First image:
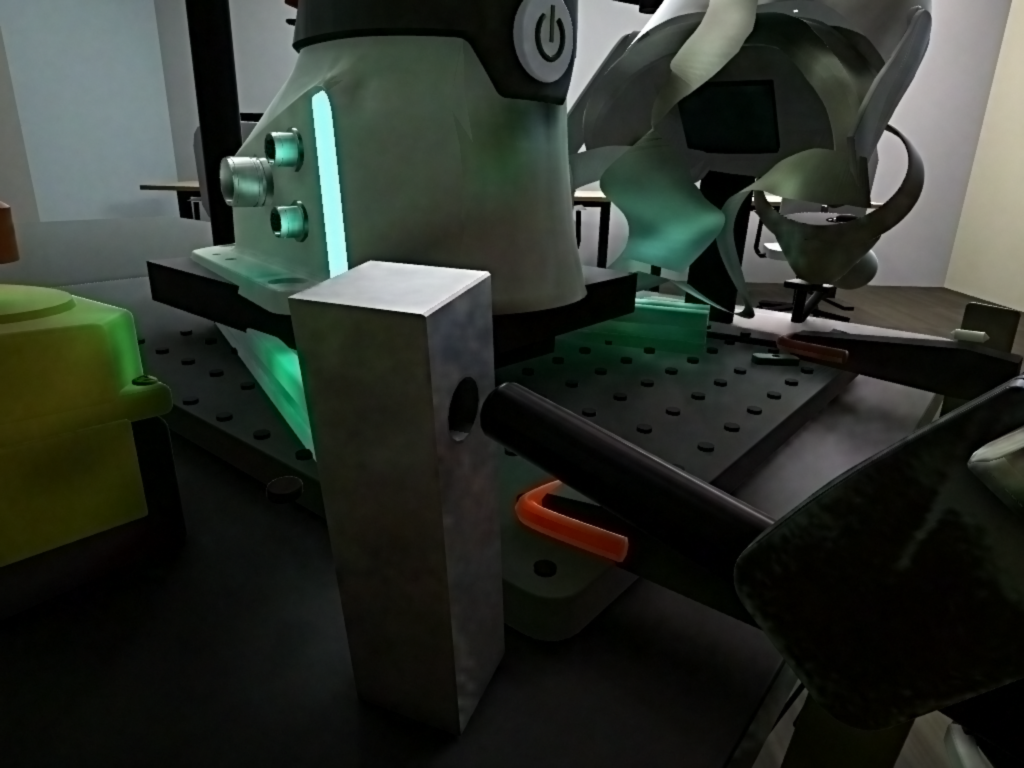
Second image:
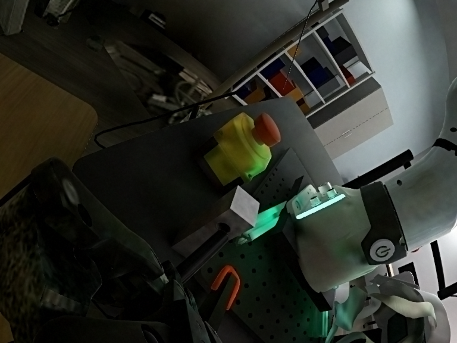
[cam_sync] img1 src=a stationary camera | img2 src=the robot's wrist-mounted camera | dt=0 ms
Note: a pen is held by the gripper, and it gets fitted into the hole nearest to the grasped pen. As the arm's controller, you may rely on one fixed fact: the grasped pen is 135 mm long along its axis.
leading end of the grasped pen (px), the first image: [496, 406]
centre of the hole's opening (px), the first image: [464, 408]
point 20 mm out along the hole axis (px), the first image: [573, 428]
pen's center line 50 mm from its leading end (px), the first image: [764, 557]
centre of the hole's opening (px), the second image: [223, 227]
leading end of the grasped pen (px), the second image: [223, 234]
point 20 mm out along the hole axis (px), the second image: [215, 248]
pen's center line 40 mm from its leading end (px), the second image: [188, 268]
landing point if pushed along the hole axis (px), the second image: [225, 229]
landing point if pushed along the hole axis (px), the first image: [470, 402]
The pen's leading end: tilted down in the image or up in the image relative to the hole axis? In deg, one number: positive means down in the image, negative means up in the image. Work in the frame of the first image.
-16
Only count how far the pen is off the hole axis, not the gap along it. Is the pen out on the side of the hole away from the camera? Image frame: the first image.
Yes
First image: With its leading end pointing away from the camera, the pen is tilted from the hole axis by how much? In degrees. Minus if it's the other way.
+15
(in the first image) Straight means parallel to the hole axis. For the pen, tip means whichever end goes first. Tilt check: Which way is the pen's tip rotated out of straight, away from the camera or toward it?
The tip is rotated 15° away from the camera.
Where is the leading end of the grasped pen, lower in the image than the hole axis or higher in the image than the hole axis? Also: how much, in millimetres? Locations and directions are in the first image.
higher, 1 mm
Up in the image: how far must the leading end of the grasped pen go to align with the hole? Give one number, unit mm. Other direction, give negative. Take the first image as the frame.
-1
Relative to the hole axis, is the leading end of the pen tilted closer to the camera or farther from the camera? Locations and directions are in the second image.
farther
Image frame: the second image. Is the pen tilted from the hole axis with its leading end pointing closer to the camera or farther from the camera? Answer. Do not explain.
farther
